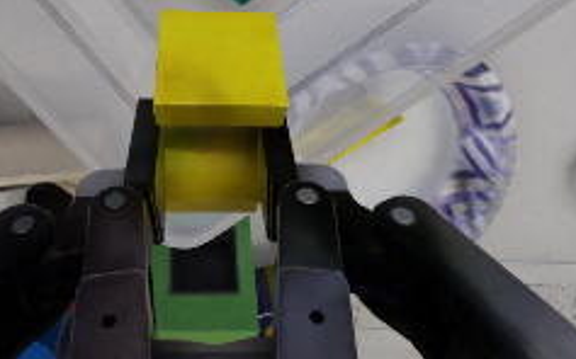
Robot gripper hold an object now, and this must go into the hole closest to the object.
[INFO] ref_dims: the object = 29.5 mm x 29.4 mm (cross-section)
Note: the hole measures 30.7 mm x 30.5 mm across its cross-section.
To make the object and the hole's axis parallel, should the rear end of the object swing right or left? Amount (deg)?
0°

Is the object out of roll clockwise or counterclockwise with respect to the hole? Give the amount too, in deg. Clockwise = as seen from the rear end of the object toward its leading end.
0°

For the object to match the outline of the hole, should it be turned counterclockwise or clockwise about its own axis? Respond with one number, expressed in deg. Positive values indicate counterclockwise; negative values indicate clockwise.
0

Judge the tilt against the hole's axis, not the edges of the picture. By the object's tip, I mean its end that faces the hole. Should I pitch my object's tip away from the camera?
No.

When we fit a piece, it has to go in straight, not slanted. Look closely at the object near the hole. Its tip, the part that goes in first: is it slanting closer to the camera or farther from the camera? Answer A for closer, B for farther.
B

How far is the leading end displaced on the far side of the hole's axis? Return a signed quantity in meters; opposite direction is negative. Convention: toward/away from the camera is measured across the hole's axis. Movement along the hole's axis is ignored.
-0.006

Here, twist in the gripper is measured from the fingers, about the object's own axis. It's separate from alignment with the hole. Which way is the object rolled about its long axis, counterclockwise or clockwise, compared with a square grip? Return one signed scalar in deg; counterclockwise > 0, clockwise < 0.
0

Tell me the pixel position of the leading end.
(209, 170)

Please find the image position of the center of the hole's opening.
(204, 258)

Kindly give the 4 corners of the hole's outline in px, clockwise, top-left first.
(173, 227), (233, 227), (237, 291), (171, 292)

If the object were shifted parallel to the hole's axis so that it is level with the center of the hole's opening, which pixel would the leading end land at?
(198, 271)

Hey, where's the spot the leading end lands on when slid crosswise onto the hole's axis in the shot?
(216, 155)

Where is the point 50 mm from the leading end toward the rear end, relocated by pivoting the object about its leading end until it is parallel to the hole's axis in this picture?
(219, 66)
